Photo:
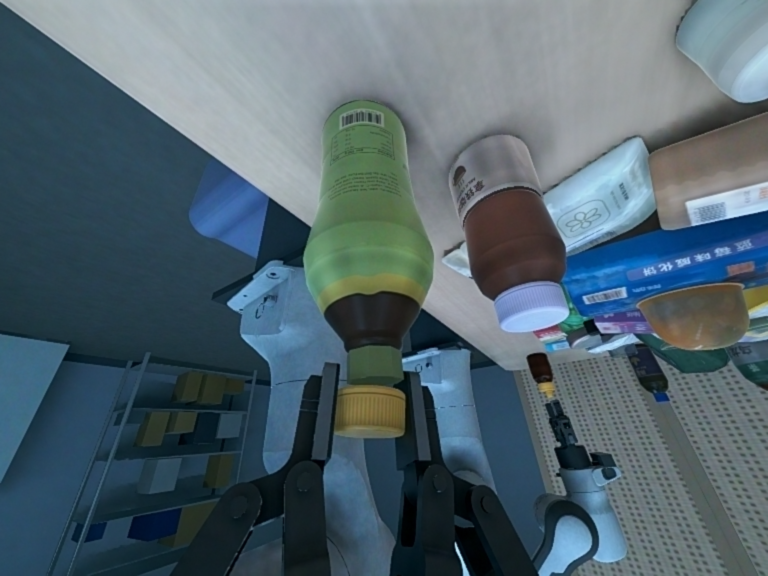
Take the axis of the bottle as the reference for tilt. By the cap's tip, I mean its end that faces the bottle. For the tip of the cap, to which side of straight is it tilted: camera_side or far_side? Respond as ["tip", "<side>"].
["tip", "far_side"]
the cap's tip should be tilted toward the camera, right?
yes
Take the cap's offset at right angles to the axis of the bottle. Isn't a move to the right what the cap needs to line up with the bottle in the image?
Yes
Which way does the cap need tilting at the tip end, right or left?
Left
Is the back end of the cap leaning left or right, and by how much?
Left, 5°
